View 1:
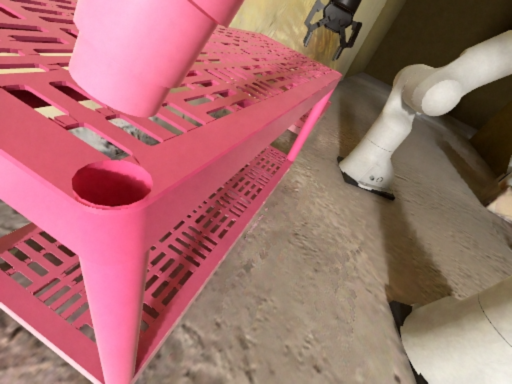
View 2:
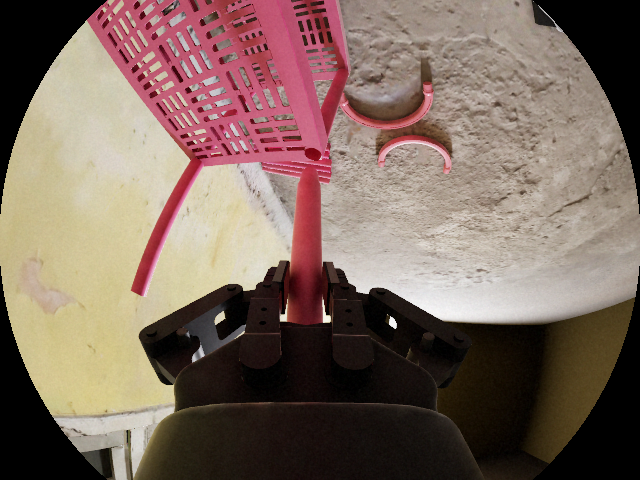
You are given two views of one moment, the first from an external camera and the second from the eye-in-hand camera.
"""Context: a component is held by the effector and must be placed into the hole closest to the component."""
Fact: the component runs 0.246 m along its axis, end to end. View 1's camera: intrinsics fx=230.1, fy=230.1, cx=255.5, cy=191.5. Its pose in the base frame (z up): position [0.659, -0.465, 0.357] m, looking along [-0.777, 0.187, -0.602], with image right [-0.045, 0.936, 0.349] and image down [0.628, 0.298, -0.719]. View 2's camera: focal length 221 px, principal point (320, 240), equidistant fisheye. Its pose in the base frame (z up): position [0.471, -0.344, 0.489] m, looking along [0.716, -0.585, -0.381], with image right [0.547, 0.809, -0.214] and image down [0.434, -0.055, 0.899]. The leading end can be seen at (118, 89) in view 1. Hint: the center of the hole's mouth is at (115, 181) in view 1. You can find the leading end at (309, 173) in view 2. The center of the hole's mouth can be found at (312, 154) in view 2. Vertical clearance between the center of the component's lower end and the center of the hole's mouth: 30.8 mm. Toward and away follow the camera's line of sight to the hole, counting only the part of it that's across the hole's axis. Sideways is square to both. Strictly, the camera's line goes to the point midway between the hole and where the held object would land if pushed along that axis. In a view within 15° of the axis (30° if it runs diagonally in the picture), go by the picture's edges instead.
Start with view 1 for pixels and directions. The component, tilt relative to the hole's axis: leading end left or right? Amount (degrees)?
Left, 19°
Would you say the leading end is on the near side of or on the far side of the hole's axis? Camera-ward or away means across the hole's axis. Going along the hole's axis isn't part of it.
Near side
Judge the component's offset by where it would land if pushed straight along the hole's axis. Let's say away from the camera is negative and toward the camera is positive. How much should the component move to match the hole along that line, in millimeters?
-3.4 mm
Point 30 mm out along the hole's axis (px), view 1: (112, 85)
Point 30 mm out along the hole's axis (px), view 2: (306, 172)
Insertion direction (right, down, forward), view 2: [0.21, -0.90, 0.38]
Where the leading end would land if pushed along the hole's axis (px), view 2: (315, 154)
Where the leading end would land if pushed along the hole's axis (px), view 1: (119, 189)
